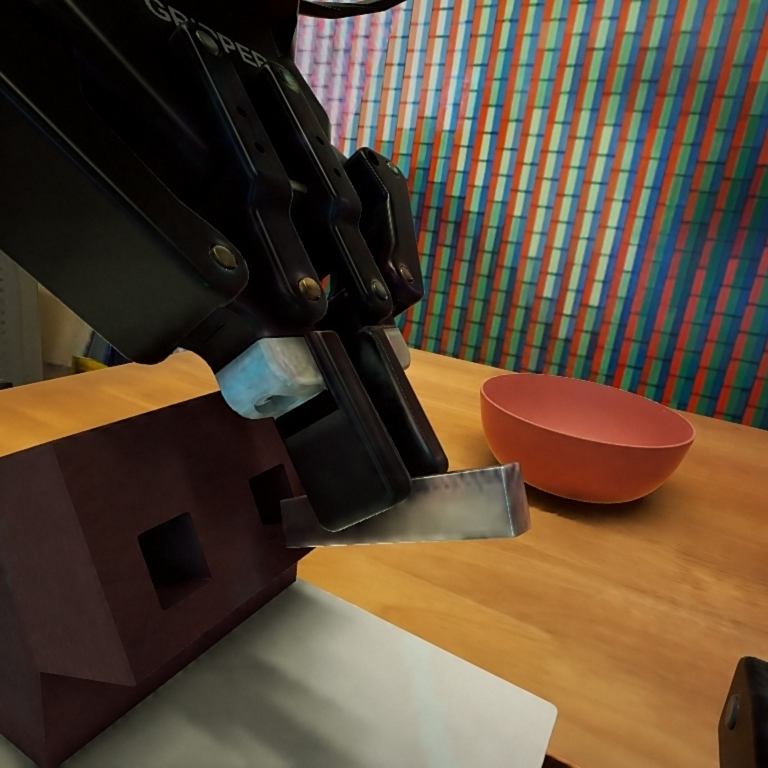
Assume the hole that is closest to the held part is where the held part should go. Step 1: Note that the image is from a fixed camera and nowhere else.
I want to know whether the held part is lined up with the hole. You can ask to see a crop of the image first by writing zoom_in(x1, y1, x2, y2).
zoom_in(240, 390, 490, 640)
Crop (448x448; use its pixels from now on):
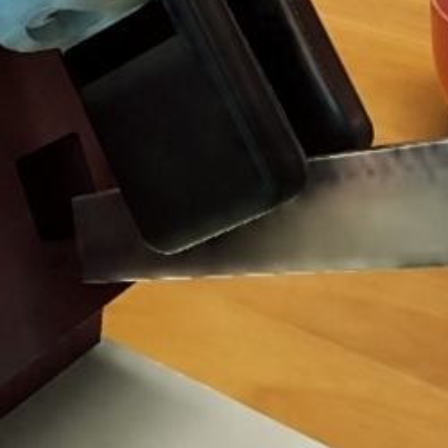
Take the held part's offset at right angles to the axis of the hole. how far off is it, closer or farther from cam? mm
farther, 4.3 mm
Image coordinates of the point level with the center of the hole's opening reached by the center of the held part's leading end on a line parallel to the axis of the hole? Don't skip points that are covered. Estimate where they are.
(90, 235)
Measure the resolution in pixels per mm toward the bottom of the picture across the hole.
7.7
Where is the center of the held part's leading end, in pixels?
(97, 234)
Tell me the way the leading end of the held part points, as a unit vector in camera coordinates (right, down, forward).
[-0.81, 0.21, 0.55]
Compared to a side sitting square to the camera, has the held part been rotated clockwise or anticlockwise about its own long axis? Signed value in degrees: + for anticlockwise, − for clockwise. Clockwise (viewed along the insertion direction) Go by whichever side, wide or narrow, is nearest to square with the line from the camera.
7
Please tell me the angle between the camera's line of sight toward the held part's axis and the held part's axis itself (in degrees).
46°
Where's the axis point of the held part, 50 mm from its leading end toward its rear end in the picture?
(435, 201)
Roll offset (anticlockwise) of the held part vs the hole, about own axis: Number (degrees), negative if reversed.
-14
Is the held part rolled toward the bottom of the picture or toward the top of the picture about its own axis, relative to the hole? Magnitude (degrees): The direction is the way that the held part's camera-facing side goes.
up, 14°
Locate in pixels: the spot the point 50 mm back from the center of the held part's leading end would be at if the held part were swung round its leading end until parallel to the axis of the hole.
(435, 200)
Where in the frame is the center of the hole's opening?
(64, 198)
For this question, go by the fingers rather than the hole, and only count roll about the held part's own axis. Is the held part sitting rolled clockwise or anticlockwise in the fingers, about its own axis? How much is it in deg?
clockwise, 8°
